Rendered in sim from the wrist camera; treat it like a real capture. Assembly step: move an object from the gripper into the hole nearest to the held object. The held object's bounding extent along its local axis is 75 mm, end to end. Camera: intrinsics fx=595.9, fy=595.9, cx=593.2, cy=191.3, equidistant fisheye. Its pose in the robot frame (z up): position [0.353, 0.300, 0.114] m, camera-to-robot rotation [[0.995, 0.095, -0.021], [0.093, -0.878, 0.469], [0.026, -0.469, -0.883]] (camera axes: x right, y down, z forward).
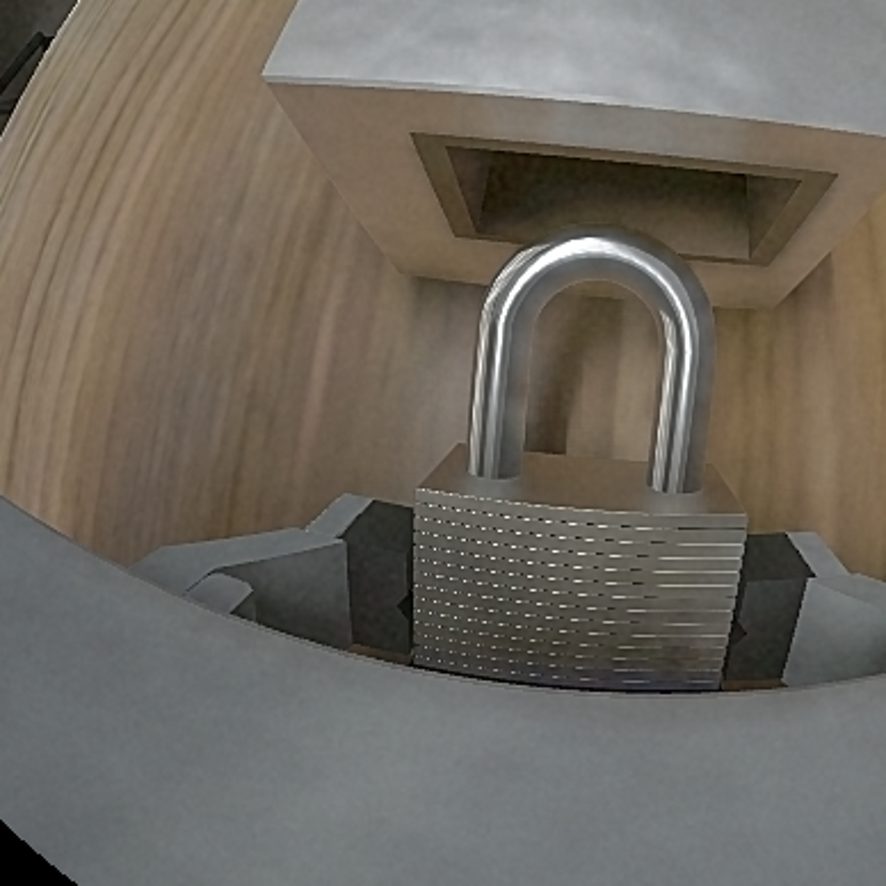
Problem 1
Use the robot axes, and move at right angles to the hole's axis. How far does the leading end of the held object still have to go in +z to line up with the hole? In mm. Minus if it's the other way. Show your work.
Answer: Move right ≈ 1.6 mm, along [1.00, 0.00, 0.02]
Move away from the camera ≈ -0.3 mm, along [0.02, 0.00, -1.00]
z: 1.6 × 0.02 + -0.3 × -1.0 = 0.3 mm
Answer: 0.3

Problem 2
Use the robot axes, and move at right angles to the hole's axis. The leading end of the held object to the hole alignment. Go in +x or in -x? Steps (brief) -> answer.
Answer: Move right ≈ 1.6 mm, along [1.00, 0.00, 0.02]
Move away from the camera ≈ -0.3 mm, along [0.02, 0.00, -1.00]
x: 1.6 × 1.0 + -0.3 × 0.02 = 1.6 mm
Answer: +x

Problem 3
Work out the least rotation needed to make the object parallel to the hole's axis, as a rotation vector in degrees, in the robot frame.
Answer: [-19, 0, -1]

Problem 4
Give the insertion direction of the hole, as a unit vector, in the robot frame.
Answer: [0.00, 1.00, 0.00]

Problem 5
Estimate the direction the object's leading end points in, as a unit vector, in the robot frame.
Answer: [-0.01, 0.95, 0.32]

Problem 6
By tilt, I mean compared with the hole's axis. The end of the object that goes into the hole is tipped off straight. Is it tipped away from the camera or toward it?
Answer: toward

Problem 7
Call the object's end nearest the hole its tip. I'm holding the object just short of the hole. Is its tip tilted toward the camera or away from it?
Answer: Toward the camera.
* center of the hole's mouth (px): (618,210)
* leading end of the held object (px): (605,222)
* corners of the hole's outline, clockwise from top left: (444,145), (802,179), (748,259), (476,233)
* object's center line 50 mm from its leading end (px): (576,564)
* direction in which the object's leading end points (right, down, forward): [0.08, -0.98, 0.16]
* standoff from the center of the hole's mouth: 1.8 mm
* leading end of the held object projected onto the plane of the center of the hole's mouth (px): (606,210)
